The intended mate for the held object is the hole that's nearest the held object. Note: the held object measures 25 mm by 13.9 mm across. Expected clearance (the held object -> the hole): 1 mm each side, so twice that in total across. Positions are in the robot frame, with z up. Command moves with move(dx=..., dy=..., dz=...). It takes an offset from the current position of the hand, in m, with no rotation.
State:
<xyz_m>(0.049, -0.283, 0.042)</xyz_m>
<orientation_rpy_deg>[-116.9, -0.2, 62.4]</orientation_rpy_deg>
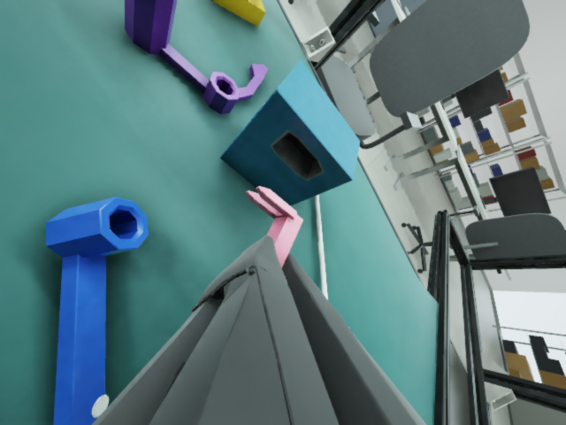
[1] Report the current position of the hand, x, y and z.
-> (0.049, -0.283, 0.042)
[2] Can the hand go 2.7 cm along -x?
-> move(dx=-0.027, dy=0.000, dz=0.000)
